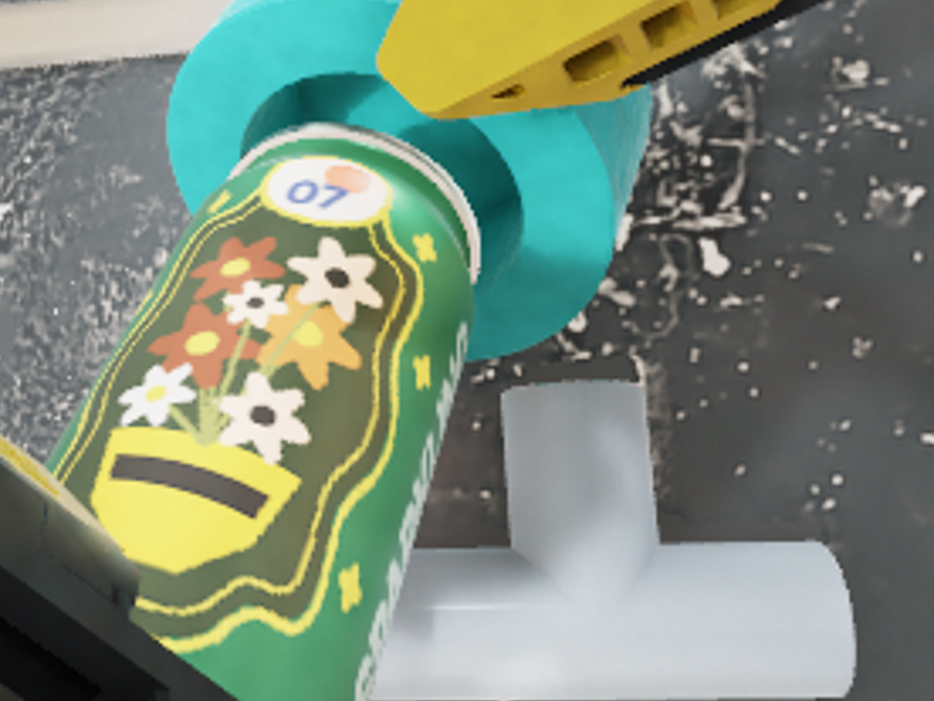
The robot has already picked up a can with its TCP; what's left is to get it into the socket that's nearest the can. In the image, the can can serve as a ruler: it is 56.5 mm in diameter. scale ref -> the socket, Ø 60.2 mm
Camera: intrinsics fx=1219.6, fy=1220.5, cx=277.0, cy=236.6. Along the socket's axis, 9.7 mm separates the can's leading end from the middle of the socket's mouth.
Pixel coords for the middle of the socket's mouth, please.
(376, 198)
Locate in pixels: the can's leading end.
(348, 234)
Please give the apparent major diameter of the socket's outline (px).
300 px
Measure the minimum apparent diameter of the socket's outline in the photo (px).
214 px
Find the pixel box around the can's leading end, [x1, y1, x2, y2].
[224, 121, 480, 333]
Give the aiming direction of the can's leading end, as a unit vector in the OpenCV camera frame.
[0.30, -0.60, 0.74]
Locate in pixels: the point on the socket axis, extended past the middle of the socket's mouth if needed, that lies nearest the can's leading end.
(360, 228)
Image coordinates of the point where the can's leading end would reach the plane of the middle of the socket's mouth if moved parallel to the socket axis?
(365, 203)
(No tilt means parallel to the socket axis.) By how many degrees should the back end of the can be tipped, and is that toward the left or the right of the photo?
3°, toward the left.
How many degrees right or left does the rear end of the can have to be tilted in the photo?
3° left.
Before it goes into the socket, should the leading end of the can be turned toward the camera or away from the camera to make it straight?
toward
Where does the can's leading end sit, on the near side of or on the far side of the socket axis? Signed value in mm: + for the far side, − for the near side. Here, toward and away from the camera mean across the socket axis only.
2.9
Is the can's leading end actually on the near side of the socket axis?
No
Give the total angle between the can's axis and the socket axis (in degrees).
7 deg
